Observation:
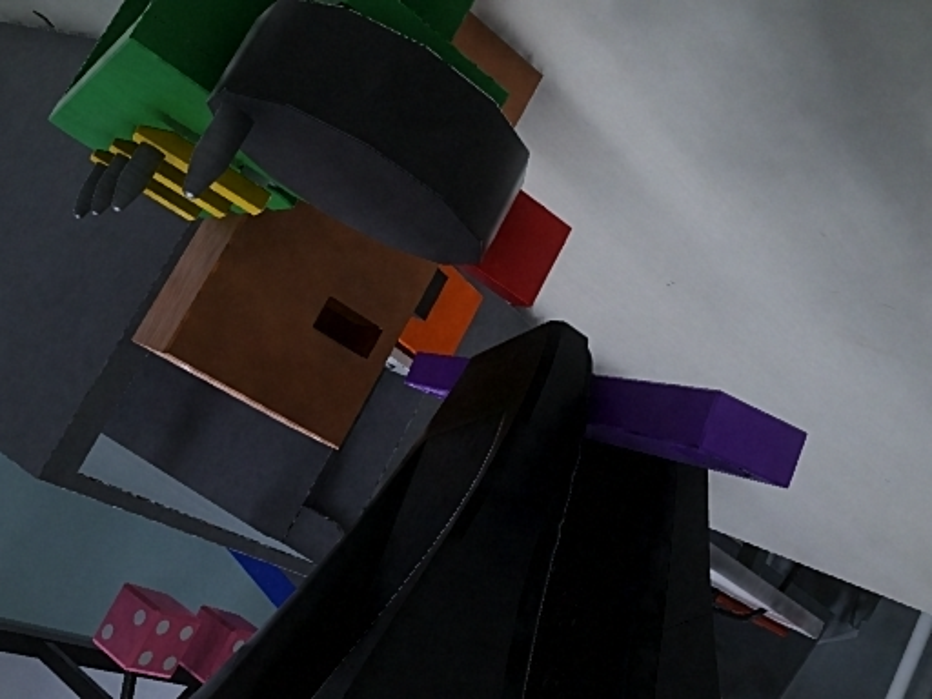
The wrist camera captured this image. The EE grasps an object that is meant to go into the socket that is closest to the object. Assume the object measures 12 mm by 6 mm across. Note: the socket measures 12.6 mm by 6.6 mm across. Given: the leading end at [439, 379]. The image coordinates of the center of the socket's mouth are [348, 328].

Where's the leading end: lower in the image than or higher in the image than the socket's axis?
lower

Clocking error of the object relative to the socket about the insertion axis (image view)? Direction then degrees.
CCW 7 deg

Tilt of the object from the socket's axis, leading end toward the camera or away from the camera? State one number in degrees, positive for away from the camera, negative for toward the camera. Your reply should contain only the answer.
7

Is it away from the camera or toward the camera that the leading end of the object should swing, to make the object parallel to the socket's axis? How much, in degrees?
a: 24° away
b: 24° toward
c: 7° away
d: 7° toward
d

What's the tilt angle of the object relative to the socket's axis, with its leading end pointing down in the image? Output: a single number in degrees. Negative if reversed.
1

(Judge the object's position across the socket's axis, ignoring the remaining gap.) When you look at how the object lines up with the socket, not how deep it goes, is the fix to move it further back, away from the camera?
No

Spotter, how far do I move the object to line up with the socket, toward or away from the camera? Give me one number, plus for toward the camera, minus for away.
+12 mm

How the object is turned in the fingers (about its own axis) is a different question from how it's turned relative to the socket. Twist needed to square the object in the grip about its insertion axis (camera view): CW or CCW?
CW
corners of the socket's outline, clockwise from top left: [329, 295], [383, 329], [366, 360], [312, 326]
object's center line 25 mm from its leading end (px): [498, 390]
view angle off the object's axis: 22°
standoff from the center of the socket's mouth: 16 mm
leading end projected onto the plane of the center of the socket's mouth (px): [399, 369]
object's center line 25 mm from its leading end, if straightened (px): [514, 398]
